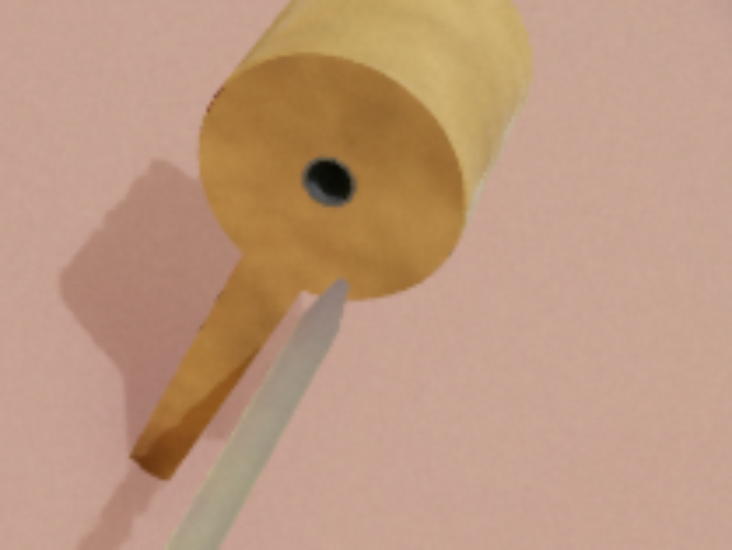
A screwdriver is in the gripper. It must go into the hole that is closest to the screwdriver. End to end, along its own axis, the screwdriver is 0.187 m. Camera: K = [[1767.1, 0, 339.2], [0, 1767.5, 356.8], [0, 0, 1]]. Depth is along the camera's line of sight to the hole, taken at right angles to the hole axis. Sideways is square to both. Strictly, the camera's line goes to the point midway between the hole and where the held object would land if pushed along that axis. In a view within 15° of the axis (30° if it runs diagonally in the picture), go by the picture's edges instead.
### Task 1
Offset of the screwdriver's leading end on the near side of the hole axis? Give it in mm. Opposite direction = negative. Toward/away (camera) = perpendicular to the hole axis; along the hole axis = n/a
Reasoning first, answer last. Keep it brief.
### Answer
Leading end at (342, 284), hole at (329, 182)
Gap along the axis ≈ 2.8 mm
Pushed straight in, it lands at (349, 271)
Its miss has a component of 65.1 px to the far side
Scale that way ≈ 7.84 px/mm
Offset = 65.1 / 7.84 = 8.3 mm
Answer: -8.3
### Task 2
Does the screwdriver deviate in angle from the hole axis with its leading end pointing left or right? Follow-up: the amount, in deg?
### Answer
0°
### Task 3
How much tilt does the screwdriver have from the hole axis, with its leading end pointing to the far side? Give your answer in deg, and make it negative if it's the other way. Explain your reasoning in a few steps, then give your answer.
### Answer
Leading end at (342, 284)
30 mm back along its center line: (245, 455)
If it were straight, that would be at (242, 457)
The difference has a component of 3.7 px to the near side
At about 7.99 px/mm, that's 3.7 / 7.99 = 0.5 mm
Its tail end leans asin(0.5 / 30) = 1° that way, so its leading end points to the far side
Answer: +1
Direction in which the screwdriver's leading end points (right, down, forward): [0.29, -0.55, 0.78]
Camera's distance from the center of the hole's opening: 18.2 cm
